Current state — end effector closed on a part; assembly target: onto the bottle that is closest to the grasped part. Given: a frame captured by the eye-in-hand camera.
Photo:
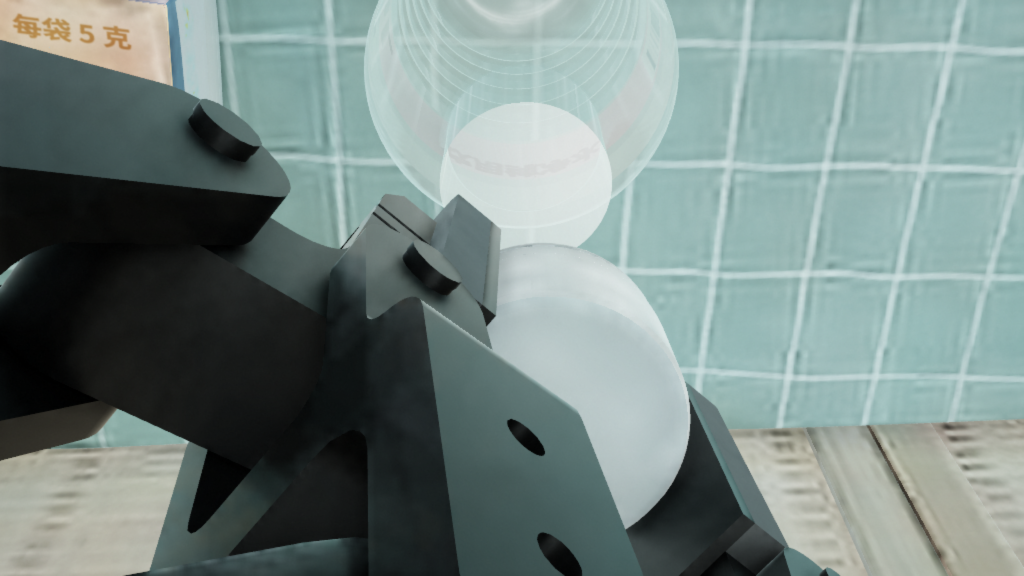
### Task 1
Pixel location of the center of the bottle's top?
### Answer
x=525, y=186
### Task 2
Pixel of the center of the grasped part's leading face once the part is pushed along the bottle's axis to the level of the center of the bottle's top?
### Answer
x=535, y=252
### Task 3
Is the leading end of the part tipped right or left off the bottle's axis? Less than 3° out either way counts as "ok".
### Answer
ok
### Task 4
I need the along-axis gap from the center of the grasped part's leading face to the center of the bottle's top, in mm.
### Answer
31.3 mm
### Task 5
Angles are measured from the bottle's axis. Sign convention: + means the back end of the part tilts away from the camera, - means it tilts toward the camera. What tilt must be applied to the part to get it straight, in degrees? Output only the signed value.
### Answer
+11
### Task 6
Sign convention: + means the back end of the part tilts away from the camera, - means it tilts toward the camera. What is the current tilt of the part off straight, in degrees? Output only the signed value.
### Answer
-11
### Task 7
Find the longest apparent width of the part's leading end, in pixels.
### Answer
241 px
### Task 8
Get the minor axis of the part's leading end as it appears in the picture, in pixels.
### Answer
223 px
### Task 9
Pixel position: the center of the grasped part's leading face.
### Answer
x=540, y=358
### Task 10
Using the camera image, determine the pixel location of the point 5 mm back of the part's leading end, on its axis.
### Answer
x=542, y=373
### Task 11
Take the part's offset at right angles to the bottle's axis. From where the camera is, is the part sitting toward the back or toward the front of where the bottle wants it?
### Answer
back
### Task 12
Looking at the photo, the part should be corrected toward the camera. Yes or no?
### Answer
Yes
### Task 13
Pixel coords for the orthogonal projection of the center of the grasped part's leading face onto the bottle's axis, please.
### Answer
x=529, y=282
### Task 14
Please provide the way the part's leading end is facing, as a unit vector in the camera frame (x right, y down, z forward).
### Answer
[-0.01, -0.30, 0.96]
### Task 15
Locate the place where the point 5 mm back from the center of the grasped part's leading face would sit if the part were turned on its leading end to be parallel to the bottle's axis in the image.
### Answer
x=542, y=380
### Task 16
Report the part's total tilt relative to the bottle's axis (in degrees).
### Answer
11°
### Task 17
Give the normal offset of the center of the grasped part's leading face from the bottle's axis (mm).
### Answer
11.1 mm
